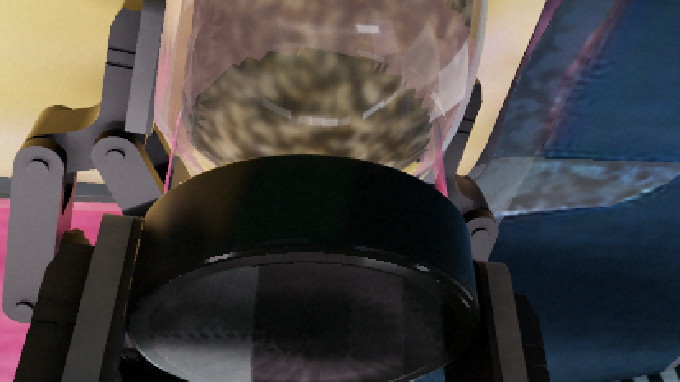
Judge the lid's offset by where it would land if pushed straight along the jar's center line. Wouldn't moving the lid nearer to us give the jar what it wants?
No
